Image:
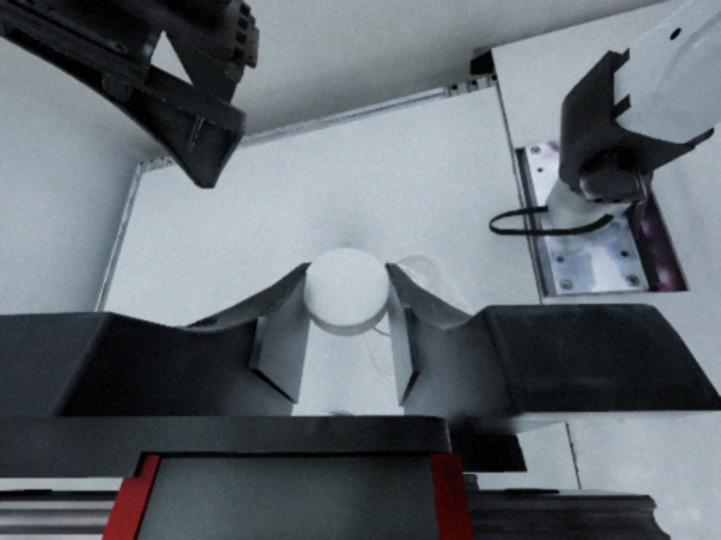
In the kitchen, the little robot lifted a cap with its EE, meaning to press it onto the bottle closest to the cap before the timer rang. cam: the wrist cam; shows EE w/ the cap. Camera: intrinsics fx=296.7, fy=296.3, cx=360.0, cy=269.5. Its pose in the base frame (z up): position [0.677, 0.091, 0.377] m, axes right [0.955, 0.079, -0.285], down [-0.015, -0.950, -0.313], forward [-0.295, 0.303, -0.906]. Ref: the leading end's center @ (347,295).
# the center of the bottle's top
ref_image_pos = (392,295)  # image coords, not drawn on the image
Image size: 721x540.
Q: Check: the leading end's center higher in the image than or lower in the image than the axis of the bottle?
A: lower
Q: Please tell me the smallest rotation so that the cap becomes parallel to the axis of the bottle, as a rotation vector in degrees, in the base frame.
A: [13, -14, 0]
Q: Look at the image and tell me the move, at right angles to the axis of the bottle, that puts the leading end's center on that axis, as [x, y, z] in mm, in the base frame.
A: [17.0, 5.5, 0.0]
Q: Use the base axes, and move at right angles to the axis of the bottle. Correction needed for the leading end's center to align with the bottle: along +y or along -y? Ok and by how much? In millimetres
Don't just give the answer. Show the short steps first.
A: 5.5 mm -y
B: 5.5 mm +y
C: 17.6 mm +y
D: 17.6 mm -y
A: Move right ≈ 17.4 mm, along [1.00, 0.08, 0.00]
Move down in the image ≈ -4.1 mm, along [0.08, -1.00, 0.00]
y: 17.4 × 0.08 + -4.1 × -1.0 = 5.5 mm
So: B
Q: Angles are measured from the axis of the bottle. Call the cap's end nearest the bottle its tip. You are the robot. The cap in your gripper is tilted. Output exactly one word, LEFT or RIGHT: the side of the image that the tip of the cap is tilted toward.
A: LEFT
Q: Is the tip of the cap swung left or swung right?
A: It's swung left.
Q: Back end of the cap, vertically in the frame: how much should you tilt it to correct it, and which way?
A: 12°, down
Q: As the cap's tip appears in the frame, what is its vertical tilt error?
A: Tip tilted down
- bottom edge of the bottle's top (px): (393,329)
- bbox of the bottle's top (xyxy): [360, 263, 426, 329]
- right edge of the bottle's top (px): (427,293)
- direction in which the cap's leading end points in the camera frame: [0.02, 0.52, 0.86]
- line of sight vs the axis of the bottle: 17 degrees
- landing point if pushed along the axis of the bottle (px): (360,305)
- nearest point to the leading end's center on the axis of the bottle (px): (383,284)
